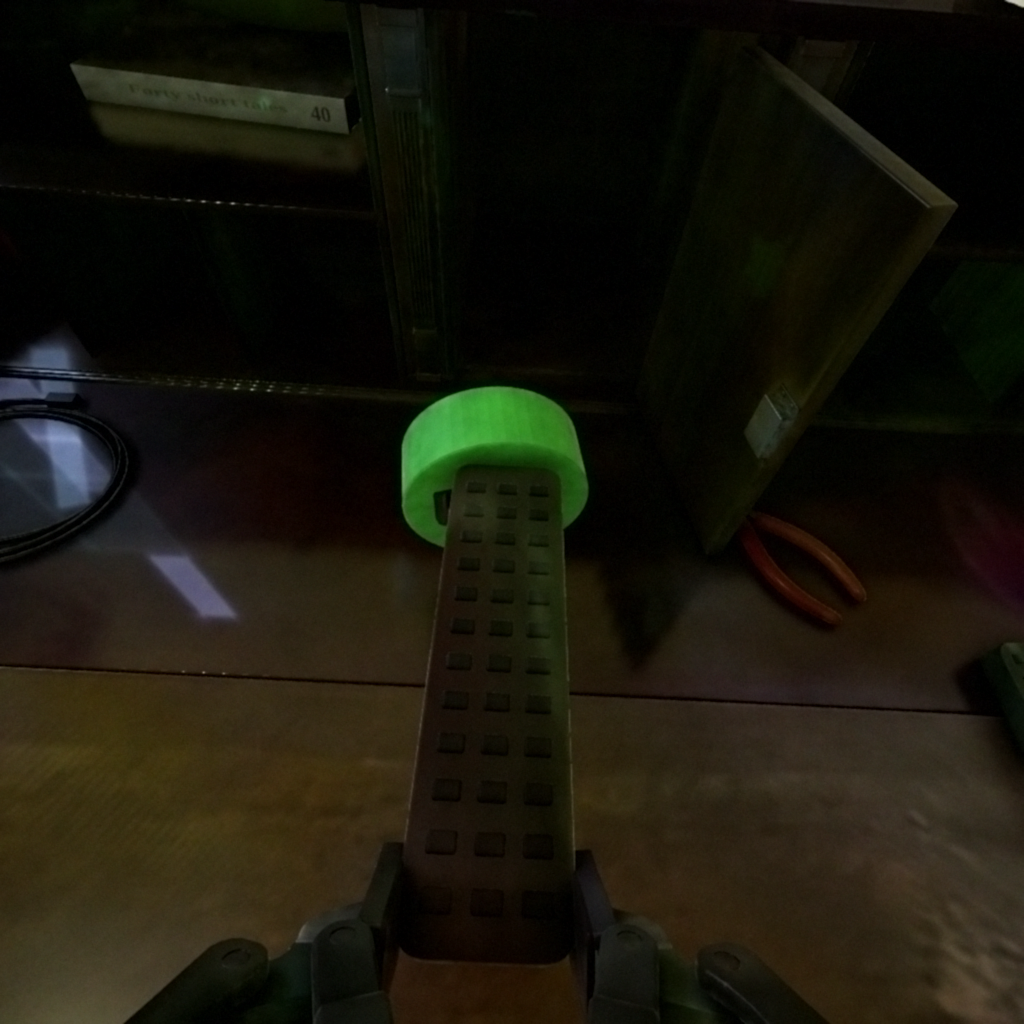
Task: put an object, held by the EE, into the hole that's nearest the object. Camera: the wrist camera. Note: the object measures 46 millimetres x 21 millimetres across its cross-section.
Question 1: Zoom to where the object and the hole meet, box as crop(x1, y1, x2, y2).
crop(130, 280, 760, 910)
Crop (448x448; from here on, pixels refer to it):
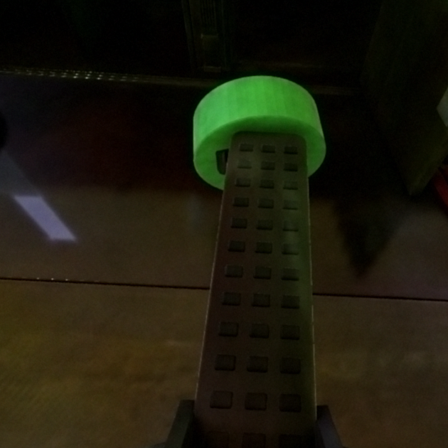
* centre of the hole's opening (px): (260,160)
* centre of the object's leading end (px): (268,141)
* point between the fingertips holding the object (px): (252,424)
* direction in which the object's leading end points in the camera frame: [0.03, -0.76, 0.65]
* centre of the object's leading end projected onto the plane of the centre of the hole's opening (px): (267,135)

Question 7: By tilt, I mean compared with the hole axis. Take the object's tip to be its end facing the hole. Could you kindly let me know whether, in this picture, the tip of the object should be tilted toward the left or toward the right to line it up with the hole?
The tip should be tilted toward the left.

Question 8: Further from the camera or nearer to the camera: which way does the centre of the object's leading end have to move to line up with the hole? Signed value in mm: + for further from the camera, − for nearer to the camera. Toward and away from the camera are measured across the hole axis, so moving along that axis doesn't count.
+25.6

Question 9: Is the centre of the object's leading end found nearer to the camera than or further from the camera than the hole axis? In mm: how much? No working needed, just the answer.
nearer, 25.6 mm

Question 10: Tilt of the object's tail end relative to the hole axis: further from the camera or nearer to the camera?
nearer
